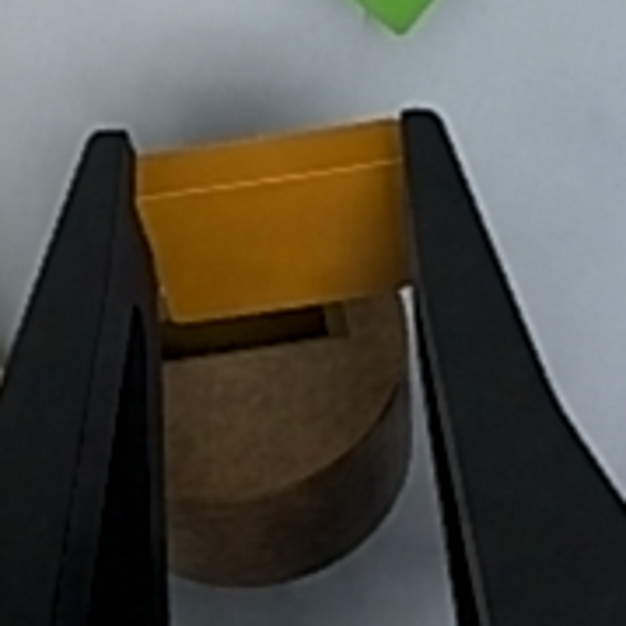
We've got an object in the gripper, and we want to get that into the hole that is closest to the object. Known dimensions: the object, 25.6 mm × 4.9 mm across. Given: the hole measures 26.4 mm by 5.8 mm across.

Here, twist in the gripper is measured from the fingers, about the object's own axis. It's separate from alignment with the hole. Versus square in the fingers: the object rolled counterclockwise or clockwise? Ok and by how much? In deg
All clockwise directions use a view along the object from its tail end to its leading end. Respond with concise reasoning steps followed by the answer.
Across its leading end, its midline runs from (171, 304) to (411, 268)
Square in the fingers, that would run from (170, 294) to (412, 277)
So it's rolled about 5° counterclockwise
Answer: 5 deg counterclockwise
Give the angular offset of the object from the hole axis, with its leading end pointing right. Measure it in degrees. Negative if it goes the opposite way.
1
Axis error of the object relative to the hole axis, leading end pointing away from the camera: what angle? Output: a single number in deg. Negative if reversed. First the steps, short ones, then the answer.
If it were straight, the object would be seen about 33° from end-on
It's seen about 28° from end-on
Its tail end leans 33 - 28 = 5° toward the camera, so its leading end points away from the camera
Answer: 5
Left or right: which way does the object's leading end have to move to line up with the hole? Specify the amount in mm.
8.9 mm left
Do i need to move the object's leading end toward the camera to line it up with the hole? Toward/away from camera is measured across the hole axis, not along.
no
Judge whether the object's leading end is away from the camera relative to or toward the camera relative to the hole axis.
toward
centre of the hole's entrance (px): (221, 333)
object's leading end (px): (291, 287)
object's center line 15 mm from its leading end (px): (278, 216)
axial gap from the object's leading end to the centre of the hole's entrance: 26.8 mm
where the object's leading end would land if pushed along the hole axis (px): (309, 405)
